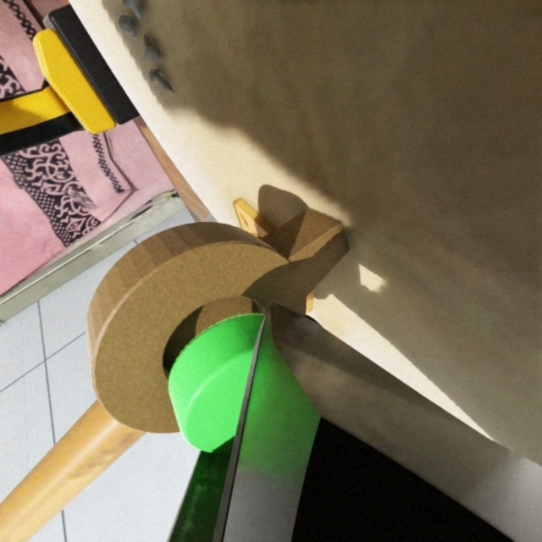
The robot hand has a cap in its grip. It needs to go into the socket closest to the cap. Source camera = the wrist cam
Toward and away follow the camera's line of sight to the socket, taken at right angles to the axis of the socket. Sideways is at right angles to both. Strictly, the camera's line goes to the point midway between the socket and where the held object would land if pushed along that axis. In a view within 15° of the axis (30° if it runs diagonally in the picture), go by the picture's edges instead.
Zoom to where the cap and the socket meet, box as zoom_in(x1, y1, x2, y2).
zoom_in(0, 150, 290, 440)
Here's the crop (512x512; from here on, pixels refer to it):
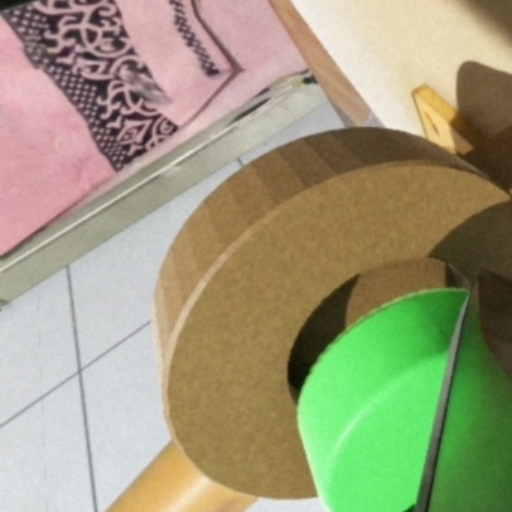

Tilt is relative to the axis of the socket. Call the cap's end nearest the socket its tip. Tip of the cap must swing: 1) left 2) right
1

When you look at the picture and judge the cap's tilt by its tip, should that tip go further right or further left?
The tip should go further left.

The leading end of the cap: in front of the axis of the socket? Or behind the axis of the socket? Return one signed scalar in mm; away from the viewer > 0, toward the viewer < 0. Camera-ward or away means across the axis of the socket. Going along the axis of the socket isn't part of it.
-5.2

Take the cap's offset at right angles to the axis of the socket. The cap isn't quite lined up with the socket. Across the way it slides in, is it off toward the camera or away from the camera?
toward
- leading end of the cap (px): (416, 382)
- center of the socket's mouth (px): (391, 346)
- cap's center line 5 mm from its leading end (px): (429, 408)
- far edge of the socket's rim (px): (426, 397)
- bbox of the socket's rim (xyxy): [287, 257, 476, 428]
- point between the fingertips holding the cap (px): (506, 416)
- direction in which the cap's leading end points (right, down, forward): [-0.47, -0.46, 0.76]
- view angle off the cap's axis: 51.3 degrees
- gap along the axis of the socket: 13.7 mm
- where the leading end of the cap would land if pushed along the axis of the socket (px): (378, 328)
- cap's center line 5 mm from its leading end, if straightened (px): (432, 406)
